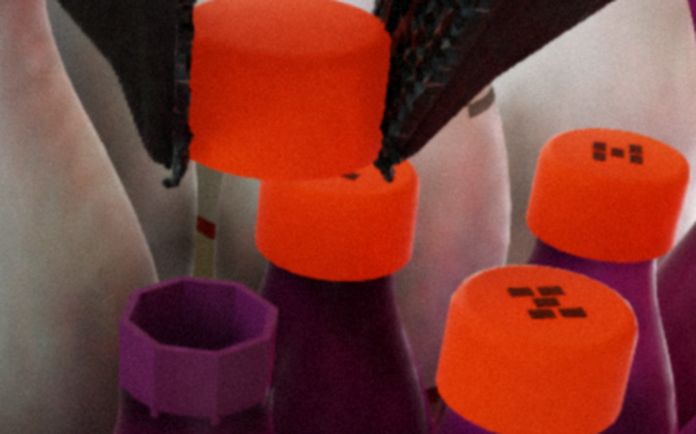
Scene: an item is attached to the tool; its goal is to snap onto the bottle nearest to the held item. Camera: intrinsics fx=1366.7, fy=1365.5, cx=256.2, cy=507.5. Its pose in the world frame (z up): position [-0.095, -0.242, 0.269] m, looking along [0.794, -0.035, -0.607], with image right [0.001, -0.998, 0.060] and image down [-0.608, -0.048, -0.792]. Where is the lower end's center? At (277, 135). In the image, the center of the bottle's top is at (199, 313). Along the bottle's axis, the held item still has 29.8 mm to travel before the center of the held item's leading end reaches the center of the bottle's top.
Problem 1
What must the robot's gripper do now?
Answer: Shift the item 10.0 mm left and 1.1 mm to the far side. Then push it straight on.
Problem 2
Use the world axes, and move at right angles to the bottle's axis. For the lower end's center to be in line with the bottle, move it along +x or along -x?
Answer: +x
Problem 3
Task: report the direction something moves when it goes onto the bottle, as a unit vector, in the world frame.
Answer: [0.00, 0.00, -1.00]
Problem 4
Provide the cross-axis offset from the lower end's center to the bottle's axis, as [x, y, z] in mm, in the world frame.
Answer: [1.3, 10.0, 0.0]
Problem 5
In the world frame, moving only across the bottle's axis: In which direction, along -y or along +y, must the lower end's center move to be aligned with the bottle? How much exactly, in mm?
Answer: +y, 10.0 mm
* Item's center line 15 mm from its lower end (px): (284, 28)
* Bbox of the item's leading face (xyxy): [170, 95, 385, 181]
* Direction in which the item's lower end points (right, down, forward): [-0.05, 0.79, 0.61]
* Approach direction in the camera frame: [-0.06, 0.79, 0.61]
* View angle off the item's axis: 68 degrees
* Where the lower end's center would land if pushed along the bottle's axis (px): (264, 321)
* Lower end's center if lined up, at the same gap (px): (206, 127)
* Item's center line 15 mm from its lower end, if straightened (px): (285, 27)
